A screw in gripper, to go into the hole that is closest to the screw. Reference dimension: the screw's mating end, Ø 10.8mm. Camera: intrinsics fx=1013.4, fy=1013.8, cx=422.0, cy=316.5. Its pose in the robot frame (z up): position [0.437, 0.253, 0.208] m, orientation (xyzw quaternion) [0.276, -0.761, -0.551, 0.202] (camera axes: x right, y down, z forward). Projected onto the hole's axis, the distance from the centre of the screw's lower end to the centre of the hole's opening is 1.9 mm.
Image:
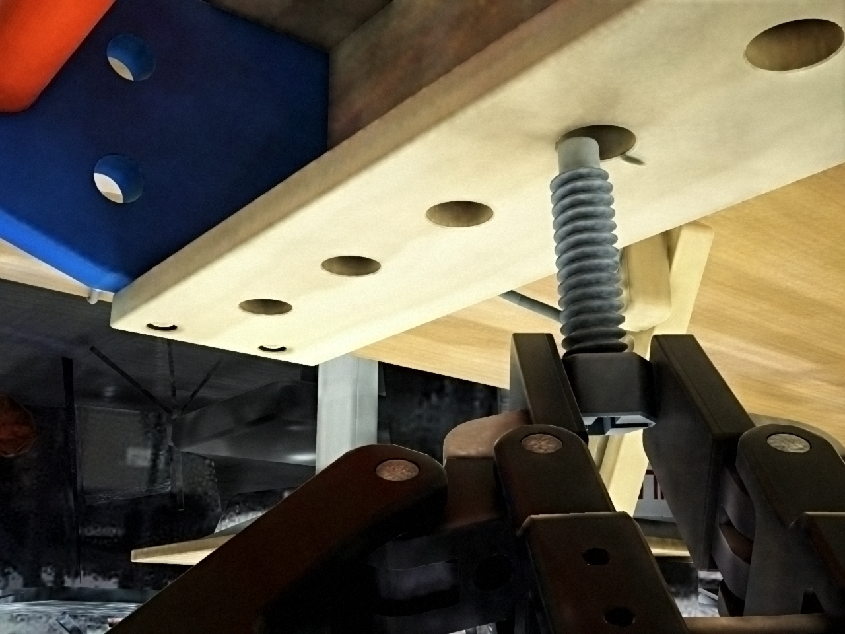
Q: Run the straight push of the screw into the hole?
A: No. Move the screw 3.3 mm right and 4.4 mm away from the camera. Then push it straight in.
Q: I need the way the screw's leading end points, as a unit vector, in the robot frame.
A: [0.03, 0.01, -1.00]
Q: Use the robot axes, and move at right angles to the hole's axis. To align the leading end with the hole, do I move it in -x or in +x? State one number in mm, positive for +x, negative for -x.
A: -5.5
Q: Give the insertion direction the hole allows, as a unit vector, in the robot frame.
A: [0.00, 0.00, -1.00]
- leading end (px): [577, 144]
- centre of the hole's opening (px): [596, 144]
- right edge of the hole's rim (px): [636, 141]
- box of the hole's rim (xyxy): [556, 125, 636, 162]
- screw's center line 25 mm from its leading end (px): [588, 275]
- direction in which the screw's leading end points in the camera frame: [-0.03, -0.95, 0.30]
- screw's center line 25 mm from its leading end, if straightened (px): [584, 275]
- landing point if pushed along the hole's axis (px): [577, 135]
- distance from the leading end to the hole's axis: 5.5 mm
